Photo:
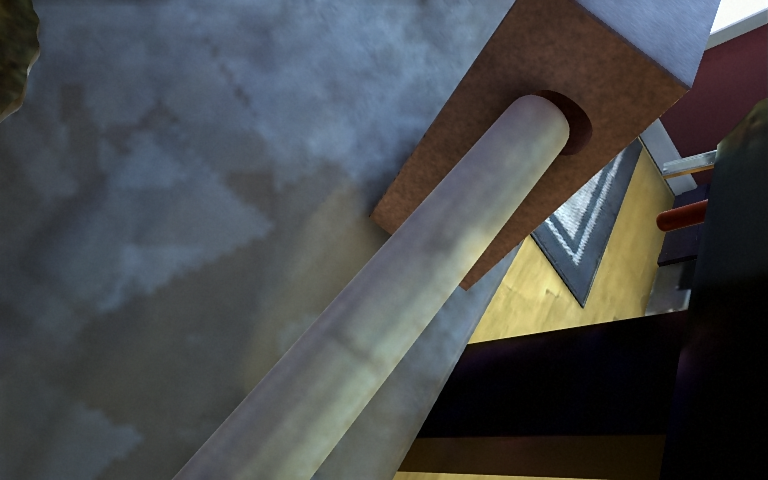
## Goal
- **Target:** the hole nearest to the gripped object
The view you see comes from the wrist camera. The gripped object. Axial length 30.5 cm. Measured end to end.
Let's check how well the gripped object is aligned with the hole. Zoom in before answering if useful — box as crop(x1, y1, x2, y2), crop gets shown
crop(450, 0, 700, 250)
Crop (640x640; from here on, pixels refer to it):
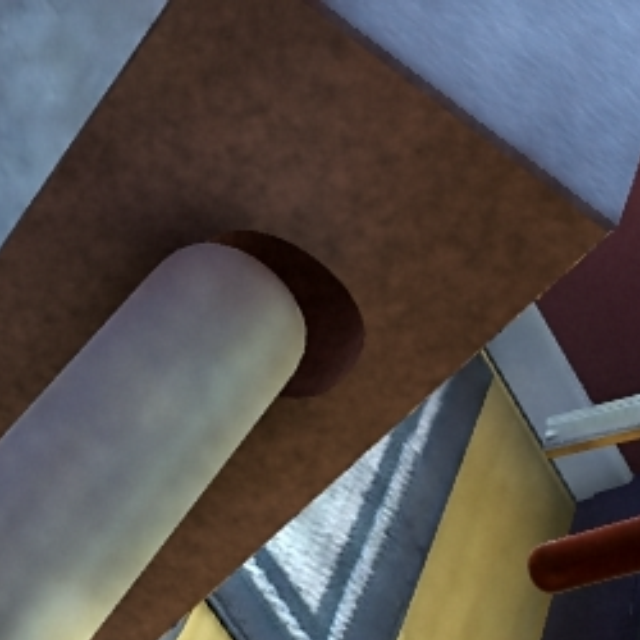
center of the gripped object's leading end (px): (248, 291)
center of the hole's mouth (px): (268, 316)
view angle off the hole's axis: 34°
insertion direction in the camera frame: [0.47, -0.62, 0.63]
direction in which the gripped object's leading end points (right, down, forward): [0.58, -0.64, 0.51]
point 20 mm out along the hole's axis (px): (168, 488)
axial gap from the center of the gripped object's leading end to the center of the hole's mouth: 1 mm

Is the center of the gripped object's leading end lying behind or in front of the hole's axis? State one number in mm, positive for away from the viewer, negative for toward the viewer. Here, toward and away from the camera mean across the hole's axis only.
-2

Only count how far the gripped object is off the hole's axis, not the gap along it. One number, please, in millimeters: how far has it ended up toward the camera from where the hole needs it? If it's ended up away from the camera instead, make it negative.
+2 mm

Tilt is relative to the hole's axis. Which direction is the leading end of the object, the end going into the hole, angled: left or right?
right

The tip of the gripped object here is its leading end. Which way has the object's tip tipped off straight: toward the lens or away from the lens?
Toward the lens, by 8°.

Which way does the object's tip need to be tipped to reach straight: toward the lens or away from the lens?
Away from the lens, by 8°.
